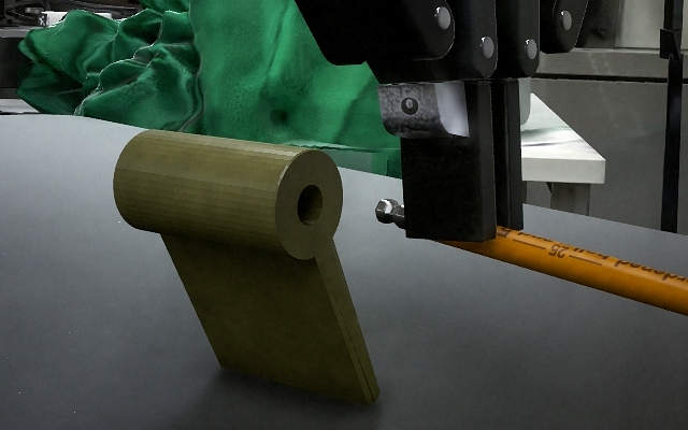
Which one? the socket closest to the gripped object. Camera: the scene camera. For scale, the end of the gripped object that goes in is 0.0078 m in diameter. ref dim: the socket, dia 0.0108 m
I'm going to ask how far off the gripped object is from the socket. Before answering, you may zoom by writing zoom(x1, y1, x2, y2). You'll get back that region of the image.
zoom(250, 140, 430, 320)
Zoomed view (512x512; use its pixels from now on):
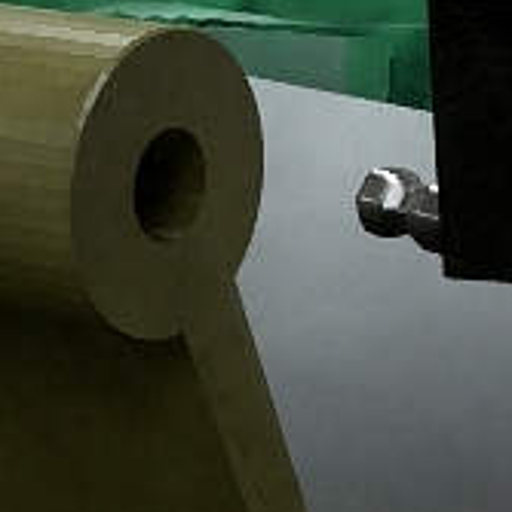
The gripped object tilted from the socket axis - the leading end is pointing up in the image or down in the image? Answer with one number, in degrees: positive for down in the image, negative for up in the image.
-6
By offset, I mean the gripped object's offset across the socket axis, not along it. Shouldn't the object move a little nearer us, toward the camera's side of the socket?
No
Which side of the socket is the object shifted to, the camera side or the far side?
The camera side, 2.9 mm.
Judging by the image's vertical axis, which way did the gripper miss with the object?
Up
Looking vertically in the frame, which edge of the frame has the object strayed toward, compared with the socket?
The top edge
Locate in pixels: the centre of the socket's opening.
[170, 185]
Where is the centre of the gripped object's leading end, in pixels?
[370, 196]
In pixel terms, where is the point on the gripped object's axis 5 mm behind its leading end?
[417, 210]
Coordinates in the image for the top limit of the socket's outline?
[179, 126]
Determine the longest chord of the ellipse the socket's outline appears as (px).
118 px
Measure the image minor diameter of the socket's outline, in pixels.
71 px
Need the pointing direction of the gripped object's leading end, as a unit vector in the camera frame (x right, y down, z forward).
[-0.79, -0.23, 0.57]
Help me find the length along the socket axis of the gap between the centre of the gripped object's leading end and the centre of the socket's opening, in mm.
23.9 mm
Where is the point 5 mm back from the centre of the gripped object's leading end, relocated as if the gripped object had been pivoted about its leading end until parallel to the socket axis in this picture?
[418, 204]
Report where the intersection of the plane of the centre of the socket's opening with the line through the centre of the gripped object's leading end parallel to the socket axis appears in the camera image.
[154, 163]
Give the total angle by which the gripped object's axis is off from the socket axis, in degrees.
6 degrees
